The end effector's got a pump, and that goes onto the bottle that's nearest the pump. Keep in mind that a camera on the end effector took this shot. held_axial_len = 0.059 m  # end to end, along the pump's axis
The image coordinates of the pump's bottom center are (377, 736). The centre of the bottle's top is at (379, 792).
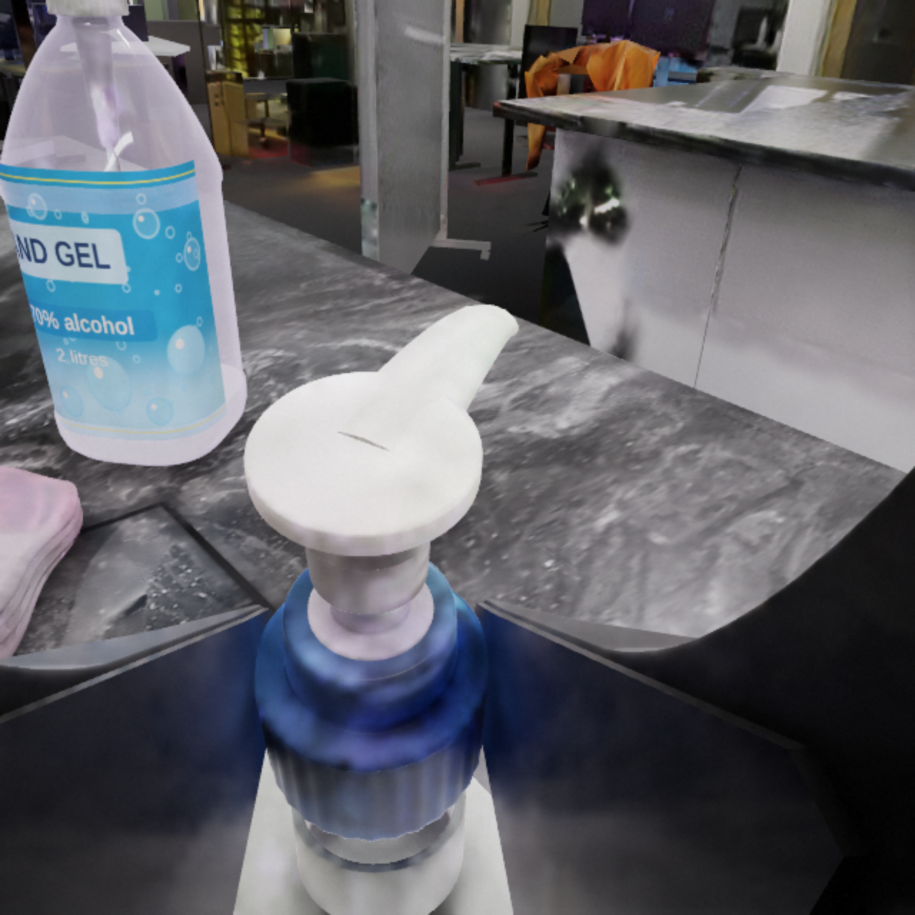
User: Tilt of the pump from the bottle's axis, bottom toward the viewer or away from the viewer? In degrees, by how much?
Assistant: Away, 14°

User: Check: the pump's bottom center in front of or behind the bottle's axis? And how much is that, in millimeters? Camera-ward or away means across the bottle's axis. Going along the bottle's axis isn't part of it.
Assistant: In front, 0.5 mm
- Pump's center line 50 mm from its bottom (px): (368, 495)
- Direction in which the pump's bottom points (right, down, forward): [-0.05, 0.72, 0.69]

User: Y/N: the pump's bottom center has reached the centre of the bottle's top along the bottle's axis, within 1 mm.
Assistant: No
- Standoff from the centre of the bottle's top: 12.8 mm
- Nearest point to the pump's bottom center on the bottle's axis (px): (377, 733)
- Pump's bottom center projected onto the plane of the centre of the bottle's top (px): (379, 795)
